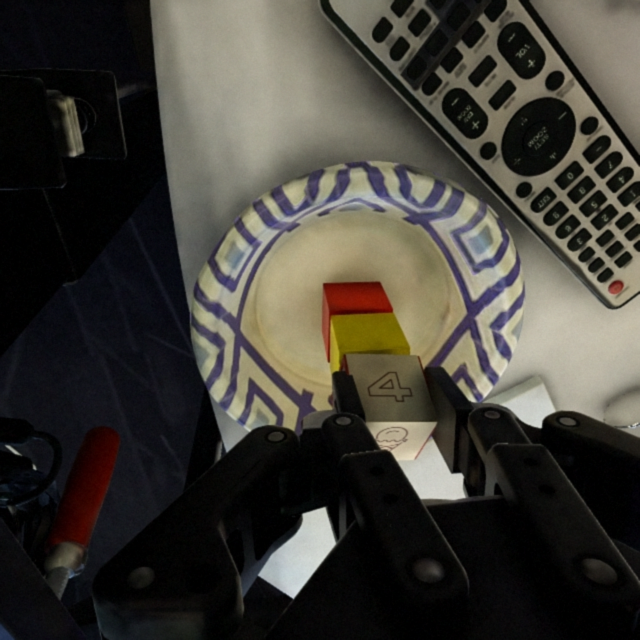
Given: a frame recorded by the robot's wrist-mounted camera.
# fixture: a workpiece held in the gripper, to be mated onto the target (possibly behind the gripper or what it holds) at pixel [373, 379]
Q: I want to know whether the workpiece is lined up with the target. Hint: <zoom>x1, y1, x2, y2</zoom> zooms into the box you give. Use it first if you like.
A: <zoom>290, 270, 490, 470</zoom>
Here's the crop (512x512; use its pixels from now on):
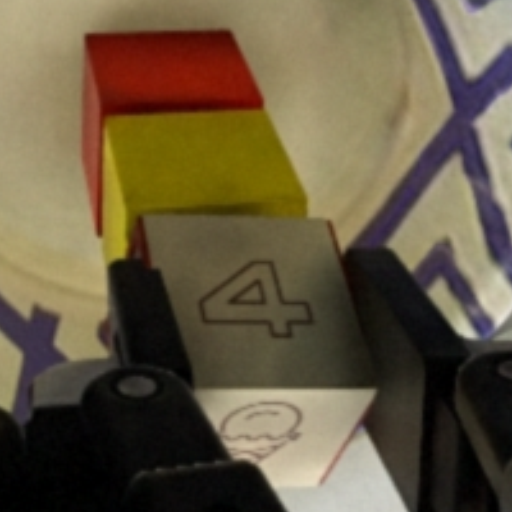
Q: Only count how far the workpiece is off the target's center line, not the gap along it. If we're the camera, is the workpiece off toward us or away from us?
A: toward us
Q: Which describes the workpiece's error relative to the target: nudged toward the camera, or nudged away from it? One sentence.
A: It's nudged toward the camera.
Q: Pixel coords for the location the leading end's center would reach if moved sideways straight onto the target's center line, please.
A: [220, 301]
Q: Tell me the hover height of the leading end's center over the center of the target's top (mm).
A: 6 mm
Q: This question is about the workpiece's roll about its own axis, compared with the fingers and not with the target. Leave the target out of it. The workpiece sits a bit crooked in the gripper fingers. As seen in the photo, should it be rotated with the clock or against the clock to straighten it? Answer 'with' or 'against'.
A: against
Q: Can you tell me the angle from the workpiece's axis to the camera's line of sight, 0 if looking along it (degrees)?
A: 55°
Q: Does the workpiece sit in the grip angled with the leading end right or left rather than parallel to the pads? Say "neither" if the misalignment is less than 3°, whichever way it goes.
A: neither
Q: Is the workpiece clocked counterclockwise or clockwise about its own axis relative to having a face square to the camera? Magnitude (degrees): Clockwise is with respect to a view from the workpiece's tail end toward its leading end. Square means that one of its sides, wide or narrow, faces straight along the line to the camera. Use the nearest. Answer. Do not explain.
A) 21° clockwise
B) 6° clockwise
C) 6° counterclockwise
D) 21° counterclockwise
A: A
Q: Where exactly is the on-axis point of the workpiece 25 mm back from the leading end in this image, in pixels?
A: [243, 416]
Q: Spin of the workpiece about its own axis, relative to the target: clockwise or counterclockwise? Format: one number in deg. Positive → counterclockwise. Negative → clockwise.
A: -8
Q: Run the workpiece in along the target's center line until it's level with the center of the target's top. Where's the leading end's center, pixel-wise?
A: [205, 249]
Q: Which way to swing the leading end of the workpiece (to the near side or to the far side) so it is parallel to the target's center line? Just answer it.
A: far side
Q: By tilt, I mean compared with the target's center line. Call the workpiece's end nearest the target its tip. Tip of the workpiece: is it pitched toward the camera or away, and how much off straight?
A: Toward, 15°
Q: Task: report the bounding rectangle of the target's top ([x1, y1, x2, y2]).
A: [122, 198, 311, 354]
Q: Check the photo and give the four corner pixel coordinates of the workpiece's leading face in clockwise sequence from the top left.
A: [136, 212], [330, 216], [279, 323], [103, 322]
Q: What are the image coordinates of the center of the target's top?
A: [213, 279]
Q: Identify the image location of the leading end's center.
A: [212, 271]
